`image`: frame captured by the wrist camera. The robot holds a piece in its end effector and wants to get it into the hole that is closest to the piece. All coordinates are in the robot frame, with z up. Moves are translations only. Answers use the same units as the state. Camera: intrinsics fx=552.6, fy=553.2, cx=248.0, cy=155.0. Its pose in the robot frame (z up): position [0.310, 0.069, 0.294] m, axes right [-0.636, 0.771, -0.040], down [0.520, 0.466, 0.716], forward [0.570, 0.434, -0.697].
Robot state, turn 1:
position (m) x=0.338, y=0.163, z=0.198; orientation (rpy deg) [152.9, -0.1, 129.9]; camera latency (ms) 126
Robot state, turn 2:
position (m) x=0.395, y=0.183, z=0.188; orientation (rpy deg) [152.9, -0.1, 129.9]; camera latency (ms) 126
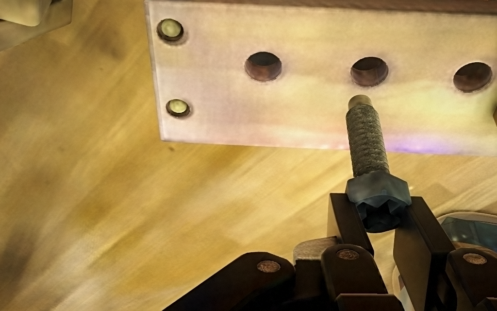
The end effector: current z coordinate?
0.188 m
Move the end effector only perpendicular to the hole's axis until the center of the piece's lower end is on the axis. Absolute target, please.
x=0.392, y=0.188, z=0.188
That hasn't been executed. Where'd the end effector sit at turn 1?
x=0.338, y=0.163, z=0.198
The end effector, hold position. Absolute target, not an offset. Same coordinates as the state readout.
x=0.395, y=0.183, z=0.188
